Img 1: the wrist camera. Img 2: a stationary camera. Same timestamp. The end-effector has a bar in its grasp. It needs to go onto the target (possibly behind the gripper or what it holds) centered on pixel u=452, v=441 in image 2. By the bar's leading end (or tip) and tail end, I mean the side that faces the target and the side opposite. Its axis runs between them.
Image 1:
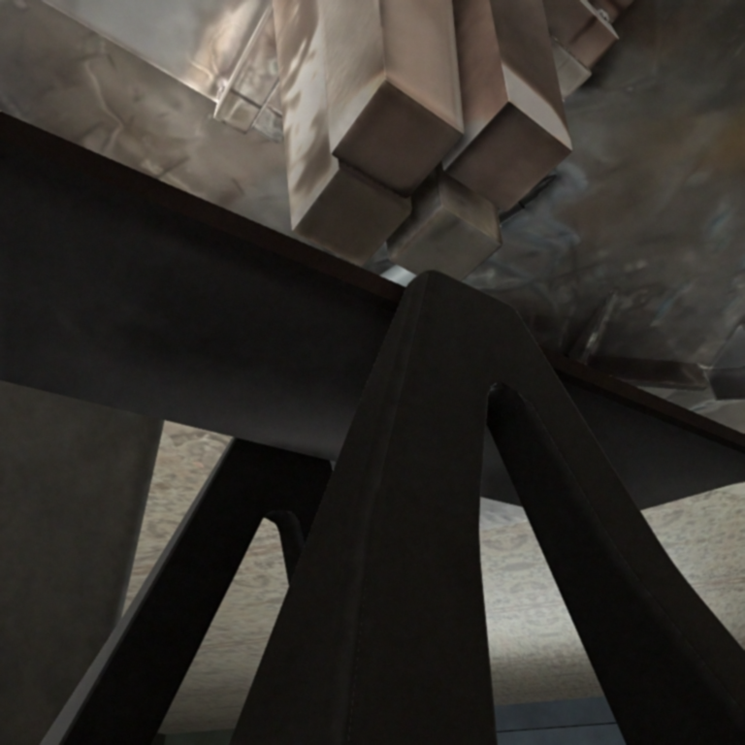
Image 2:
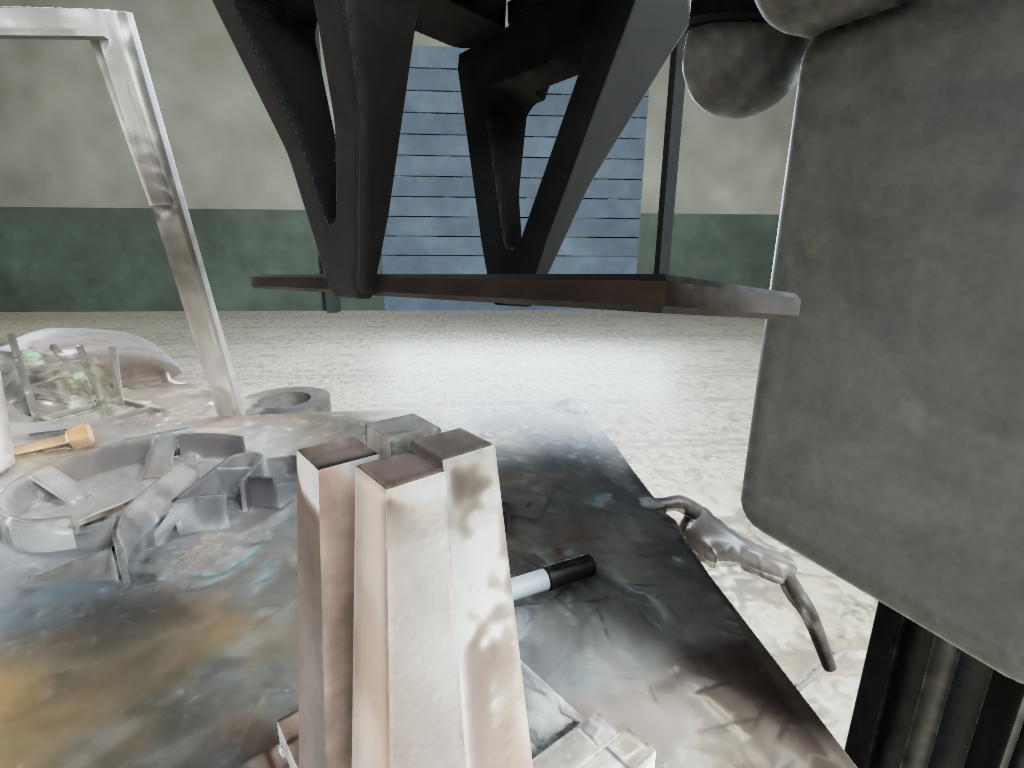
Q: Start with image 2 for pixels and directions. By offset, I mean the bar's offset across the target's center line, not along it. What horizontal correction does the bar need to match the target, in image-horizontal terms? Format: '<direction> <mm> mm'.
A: right 2.4 mm

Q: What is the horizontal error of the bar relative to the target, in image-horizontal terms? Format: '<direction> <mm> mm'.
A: left 2.4 mm

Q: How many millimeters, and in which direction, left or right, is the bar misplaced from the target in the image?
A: 2.4 mm, left

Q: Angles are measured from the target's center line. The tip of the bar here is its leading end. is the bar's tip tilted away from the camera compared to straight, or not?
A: no

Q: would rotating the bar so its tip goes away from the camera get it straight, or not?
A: yes

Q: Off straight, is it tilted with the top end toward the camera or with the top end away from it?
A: Top away

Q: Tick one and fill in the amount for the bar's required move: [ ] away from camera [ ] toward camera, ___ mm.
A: Away from camera, 0.8 mm

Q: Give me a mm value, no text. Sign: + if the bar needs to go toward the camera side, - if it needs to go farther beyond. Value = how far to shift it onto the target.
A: -0.8

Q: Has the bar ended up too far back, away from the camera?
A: No

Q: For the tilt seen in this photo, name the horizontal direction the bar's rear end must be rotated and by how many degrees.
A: Left, 4°

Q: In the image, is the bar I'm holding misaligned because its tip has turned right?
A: No

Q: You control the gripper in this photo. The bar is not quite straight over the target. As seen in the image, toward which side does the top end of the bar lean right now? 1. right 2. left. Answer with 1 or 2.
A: 1
